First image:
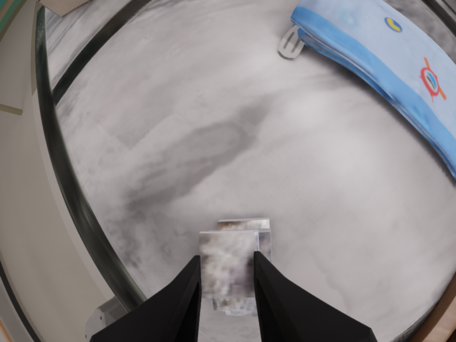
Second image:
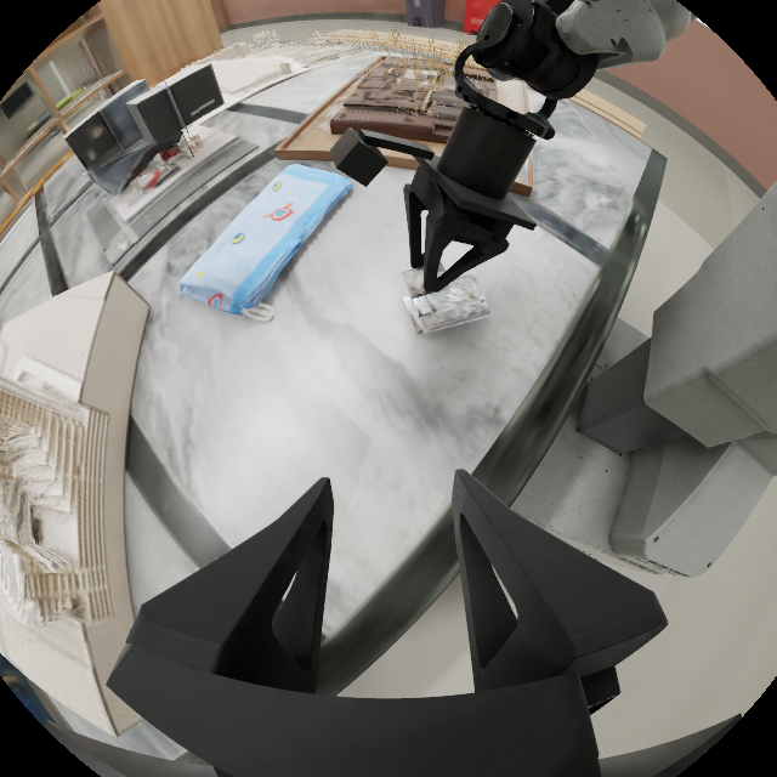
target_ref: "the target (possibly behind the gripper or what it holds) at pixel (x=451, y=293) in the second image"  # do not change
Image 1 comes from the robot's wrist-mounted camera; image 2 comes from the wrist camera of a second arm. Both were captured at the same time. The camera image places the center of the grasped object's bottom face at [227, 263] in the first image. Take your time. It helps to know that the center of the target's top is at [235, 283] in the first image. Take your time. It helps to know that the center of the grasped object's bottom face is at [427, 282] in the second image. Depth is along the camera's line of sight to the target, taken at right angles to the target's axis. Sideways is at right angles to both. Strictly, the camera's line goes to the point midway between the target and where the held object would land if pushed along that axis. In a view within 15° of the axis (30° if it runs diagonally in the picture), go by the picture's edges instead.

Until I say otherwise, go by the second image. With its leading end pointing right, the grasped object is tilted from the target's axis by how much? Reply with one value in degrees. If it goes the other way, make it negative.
13

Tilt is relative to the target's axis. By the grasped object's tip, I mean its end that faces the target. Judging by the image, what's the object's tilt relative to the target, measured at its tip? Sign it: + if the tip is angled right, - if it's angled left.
13°

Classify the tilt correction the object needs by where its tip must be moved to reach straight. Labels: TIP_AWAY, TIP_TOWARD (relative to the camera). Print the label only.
TIP_AWAY

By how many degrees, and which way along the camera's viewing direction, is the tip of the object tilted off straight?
7° toward the camera

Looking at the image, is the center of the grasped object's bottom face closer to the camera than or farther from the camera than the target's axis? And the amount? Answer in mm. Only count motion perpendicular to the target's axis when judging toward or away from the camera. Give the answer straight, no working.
12.6 mm closer

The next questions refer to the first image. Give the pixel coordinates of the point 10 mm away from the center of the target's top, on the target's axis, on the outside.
[233, 290]

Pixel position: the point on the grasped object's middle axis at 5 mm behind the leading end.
[227, 265]

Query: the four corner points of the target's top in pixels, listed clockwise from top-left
[211, 251], [256, 251], [258, 311], [217, 309]

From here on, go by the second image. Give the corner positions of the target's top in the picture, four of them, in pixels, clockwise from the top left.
[421, 286], [468, 275], [481, 300], [433, 312]

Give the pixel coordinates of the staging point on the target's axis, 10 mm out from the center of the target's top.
[453, 287]

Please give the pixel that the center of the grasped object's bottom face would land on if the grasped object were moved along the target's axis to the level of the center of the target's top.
[425, 298]

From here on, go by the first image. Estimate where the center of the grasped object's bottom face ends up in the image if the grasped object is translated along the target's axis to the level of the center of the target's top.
[235, 249]

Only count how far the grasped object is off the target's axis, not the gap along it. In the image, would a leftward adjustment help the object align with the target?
No

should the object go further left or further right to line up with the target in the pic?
further right
